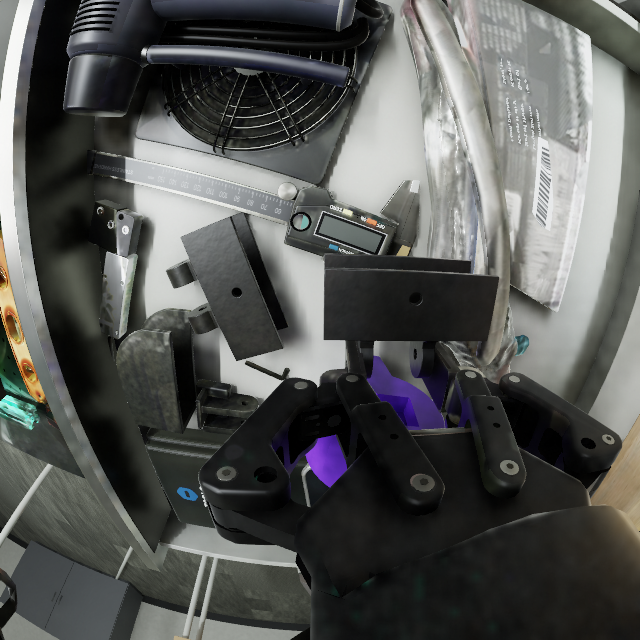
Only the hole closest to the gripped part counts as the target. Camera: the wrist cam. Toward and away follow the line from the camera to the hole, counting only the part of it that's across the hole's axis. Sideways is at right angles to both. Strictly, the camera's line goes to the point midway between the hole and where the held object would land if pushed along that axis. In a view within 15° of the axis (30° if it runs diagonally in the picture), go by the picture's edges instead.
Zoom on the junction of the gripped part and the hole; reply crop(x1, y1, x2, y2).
crop(270, 200, 540, 470)
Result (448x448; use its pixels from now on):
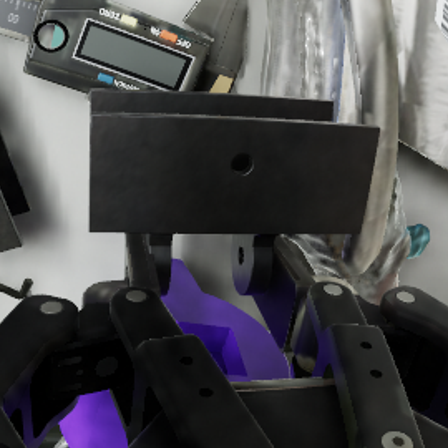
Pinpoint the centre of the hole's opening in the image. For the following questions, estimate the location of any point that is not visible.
(186, 345)
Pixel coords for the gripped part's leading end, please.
(199, 290)
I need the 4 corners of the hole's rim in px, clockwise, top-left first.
(128, 314), (231, 327), (248, 376), (133, 364)
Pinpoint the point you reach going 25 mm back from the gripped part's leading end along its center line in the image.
(208, 216)
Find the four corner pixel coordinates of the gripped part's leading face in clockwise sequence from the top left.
(140, 280), (250, 280), (260, 299), (143, 300)
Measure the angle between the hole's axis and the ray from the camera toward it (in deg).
54
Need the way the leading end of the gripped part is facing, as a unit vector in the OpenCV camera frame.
[-0.02, 0.93, 0.38]
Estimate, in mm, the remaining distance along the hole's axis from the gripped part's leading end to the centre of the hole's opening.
21 mm
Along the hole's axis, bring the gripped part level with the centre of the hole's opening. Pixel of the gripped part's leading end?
(181, 343)
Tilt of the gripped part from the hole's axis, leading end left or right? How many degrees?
10° right
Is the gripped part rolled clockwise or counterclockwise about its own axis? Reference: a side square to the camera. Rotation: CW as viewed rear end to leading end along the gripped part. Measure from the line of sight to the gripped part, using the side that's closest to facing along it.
counterclockwise
